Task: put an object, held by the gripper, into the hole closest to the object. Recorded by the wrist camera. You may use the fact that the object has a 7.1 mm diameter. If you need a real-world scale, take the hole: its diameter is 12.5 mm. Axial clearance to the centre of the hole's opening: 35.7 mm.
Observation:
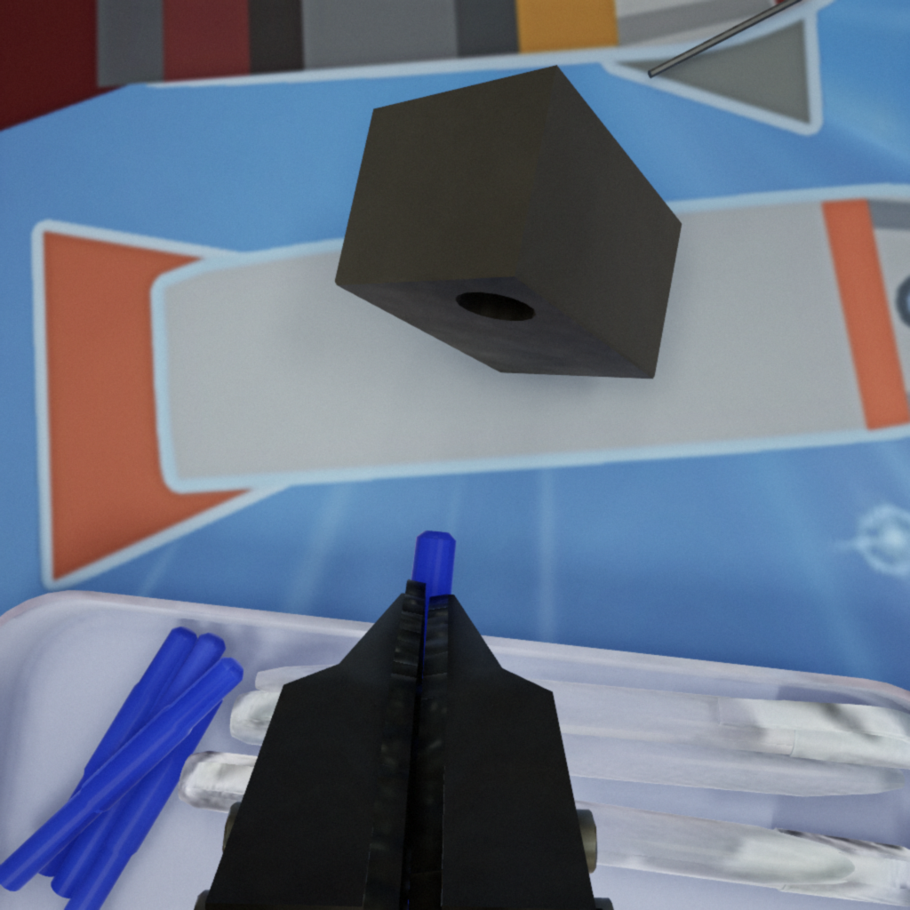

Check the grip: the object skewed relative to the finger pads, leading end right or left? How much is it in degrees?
4° right
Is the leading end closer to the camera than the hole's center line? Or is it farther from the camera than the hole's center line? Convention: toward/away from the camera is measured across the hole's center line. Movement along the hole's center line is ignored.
closer
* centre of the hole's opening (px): (495, 307)
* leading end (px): (437, 531)
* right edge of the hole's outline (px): (535, 315)
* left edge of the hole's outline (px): (455, 299)
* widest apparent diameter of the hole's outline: 81 px
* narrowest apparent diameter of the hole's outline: 24 px
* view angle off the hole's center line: 73°
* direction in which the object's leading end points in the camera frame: [0.10, -0.99, 0.09]
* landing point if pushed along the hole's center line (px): (483, 301)
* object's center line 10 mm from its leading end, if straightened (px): (423, 598)
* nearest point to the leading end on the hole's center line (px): (449, 533)
